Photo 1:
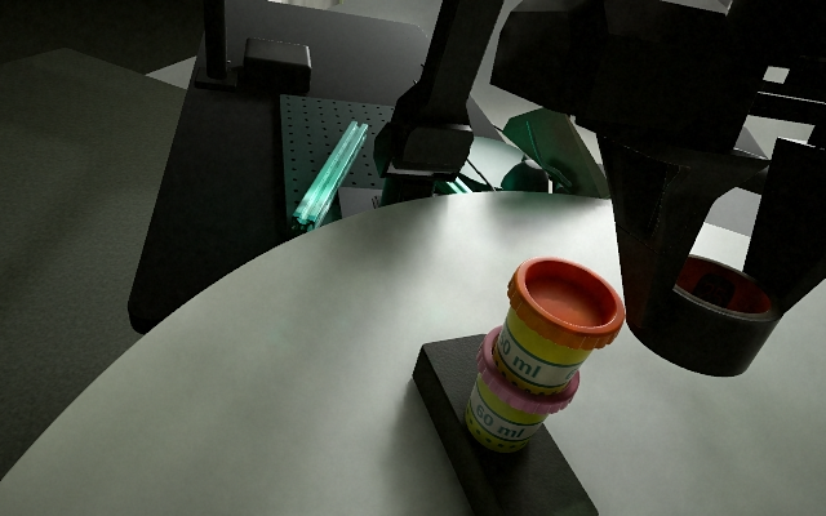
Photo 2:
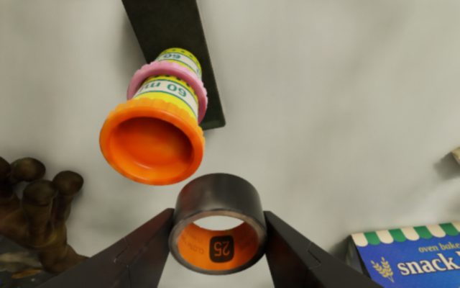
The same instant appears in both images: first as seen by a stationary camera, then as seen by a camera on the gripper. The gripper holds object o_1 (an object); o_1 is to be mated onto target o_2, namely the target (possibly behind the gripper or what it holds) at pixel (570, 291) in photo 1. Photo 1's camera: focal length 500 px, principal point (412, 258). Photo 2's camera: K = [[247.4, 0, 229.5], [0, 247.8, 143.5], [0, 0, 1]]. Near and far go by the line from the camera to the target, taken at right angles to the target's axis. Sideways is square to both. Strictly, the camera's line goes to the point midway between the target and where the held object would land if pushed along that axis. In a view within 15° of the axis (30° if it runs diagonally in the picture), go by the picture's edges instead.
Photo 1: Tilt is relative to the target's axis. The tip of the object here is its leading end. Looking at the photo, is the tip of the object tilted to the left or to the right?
To the right.
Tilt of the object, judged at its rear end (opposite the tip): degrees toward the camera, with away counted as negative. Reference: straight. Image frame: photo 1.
-6°
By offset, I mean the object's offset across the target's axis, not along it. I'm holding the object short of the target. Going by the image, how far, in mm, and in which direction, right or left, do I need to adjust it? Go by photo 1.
46 mm, left
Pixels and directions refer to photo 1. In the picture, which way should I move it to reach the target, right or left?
left
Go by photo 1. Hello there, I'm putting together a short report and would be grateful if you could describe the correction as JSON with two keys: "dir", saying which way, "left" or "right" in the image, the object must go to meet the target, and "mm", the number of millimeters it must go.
{"dir": "left", "mm": 46}
